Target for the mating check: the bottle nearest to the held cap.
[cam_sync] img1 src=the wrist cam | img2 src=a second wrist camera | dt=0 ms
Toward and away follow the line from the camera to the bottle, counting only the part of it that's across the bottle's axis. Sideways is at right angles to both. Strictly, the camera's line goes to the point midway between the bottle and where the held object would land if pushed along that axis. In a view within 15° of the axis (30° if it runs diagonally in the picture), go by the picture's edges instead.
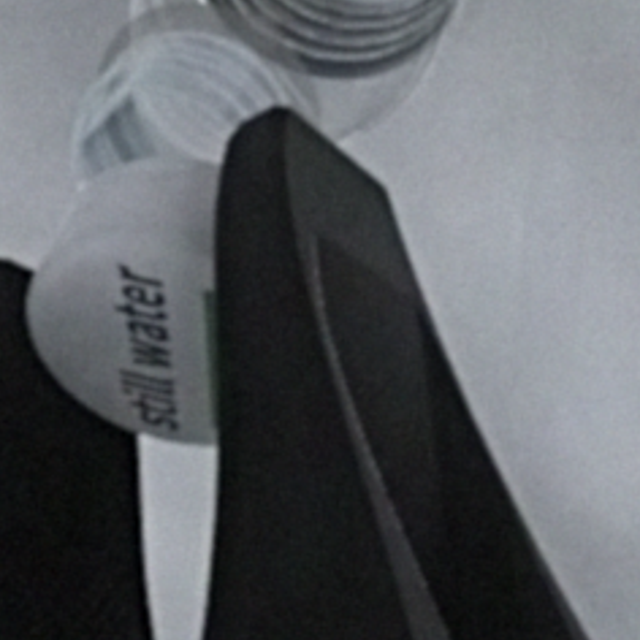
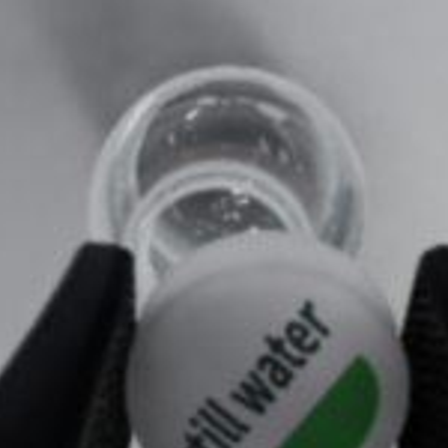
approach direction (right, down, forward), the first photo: [0.35, -0.53, 0.78]
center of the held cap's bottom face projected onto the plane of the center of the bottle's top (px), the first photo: [235, 207]
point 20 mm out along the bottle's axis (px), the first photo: [92, 270]
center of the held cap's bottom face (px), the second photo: [266, 357]
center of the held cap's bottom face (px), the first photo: [197, 274]
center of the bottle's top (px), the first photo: [159, 177]
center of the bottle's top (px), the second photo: [217, 271]
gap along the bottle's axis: 14.1 mm
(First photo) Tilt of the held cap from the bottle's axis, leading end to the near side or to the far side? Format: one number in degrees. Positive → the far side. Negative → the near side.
-4
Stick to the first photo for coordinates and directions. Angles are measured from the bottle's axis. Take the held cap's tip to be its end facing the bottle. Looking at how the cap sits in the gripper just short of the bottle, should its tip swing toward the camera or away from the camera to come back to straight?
Its tip should swing 4° away from the camera.
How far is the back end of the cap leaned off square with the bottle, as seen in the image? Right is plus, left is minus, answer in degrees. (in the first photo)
7°
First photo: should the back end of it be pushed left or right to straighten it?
left
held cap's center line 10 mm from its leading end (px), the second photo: [267, 393]
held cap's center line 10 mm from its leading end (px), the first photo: [172, 340]
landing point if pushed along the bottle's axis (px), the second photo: [264, 328]
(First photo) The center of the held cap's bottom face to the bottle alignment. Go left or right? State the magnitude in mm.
9.7 mm left
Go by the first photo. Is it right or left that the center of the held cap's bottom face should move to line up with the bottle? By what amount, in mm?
9.7 mm left
